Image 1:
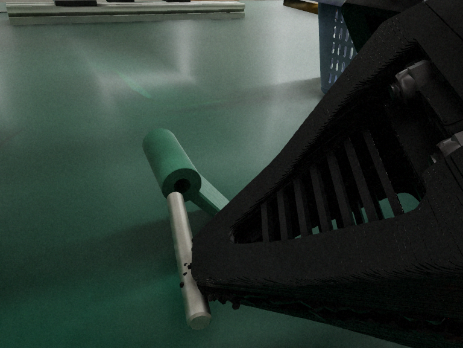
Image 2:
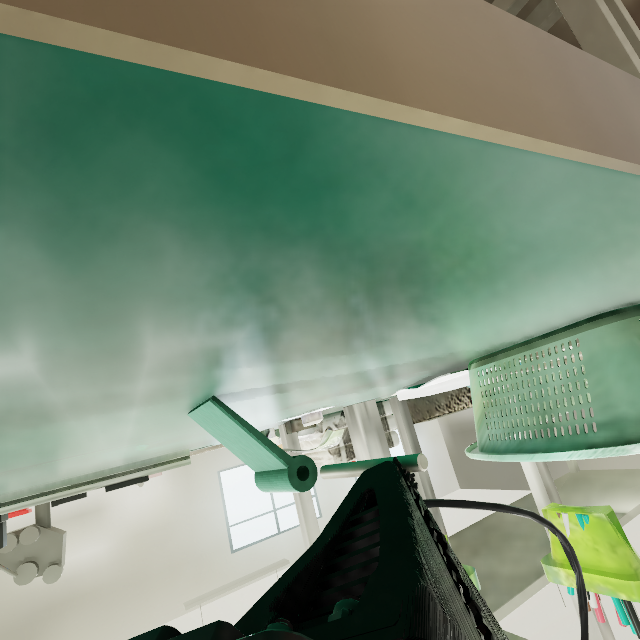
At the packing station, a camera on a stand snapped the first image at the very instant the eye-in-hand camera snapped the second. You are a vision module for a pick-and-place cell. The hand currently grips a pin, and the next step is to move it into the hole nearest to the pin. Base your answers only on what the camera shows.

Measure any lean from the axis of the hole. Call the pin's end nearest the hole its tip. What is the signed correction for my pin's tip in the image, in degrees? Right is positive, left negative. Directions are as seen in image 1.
-8°
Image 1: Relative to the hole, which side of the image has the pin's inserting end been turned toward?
Right
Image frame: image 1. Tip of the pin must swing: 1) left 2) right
1
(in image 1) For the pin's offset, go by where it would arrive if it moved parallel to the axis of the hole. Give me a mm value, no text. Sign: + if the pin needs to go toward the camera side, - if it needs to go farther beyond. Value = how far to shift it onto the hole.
-3
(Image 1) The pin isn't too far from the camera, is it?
No, it isn't.
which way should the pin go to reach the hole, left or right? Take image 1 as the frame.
right
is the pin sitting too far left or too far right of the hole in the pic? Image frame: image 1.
too far left
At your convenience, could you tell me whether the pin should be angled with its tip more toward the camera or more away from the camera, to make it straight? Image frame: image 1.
Toward
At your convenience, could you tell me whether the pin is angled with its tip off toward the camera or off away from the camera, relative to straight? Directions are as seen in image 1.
Away
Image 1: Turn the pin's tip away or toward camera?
toward
